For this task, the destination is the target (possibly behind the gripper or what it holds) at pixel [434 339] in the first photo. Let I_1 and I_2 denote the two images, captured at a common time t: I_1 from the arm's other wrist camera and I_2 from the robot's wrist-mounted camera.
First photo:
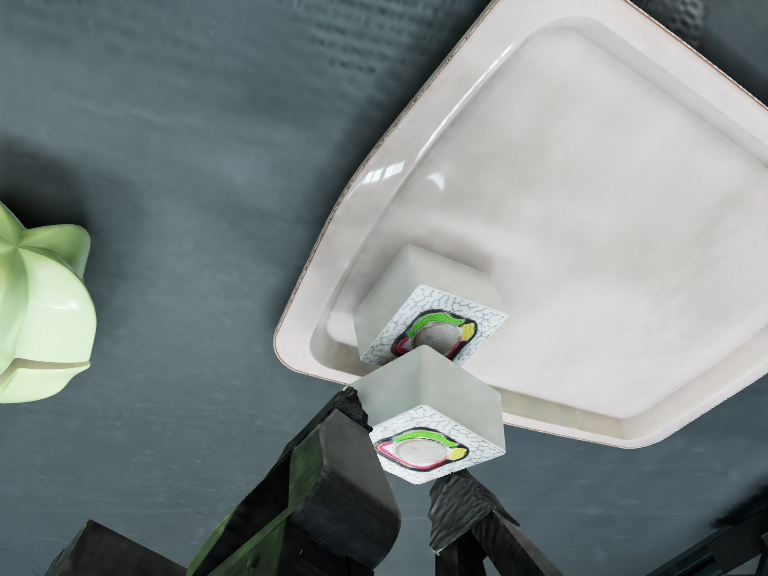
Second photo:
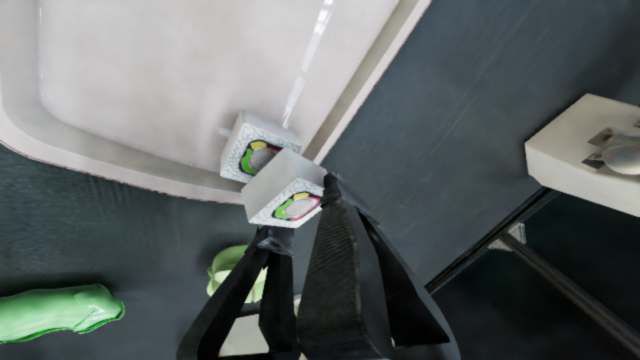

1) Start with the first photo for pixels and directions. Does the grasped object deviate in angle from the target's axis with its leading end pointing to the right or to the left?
Right

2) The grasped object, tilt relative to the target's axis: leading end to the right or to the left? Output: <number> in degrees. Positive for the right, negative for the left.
14

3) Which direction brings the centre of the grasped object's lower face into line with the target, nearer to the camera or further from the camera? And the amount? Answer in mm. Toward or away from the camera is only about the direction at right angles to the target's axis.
Nearer, 9.1 mm

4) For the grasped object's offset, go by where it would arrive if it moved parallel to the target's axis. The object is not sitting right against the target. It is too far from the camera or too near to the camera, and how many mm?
Too far from the camera, by 9.1 mm.

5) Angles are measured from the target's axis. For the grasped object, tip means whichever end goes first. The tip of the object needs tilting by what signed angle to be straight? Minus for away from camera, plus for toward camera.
-2°

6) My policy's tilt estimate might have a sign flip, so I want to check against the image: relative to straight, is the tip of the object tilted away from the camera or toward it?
The tip is tilted toward the camera.

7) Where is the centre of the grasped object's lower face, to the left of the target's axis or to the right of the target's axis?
Left

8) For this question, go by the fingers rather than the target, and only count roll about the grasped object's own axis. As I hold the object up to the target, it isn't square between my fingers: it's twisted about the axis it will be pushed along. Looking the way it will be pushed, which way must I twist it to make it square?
Counterclockwise

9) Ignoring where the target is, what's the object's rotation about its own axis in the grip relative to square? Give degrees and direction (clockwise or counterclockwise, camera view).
5° clockwise

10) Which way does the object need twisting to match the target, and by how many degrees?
Counterclockwise, 12°

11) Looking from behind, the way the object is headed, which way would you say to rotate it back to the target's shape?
Counterclockwise.
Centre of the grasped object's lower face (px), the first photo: [421, 389]
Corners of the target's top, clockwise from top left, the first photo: [420, 284], [512, 316], [446, 385], [358, 362]
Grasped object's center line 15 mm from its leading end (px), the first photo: [420, 431]
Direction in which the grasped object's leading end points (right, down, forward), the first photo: [0.06, -0.74, 0.67]
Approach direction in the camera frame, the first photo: [-0.18, -0.67, 0.72]
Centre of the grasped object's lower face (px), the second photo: [285, 178]
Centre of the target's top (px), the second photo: [262, 161]
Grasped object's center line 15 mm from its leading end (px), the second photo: [293, 199]
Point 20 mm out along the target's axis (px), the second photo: [267, 182]
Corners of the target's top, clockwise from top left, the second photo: [243, 121], [304, 147], [277, 191], [218, 177]
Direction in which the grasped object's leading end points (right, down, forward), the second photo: [-0.39, -0.75, 0.53]
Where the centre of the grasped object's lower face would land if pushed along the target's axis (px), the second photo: [282, 168]
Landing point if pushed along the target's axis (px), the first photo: [413, 363]
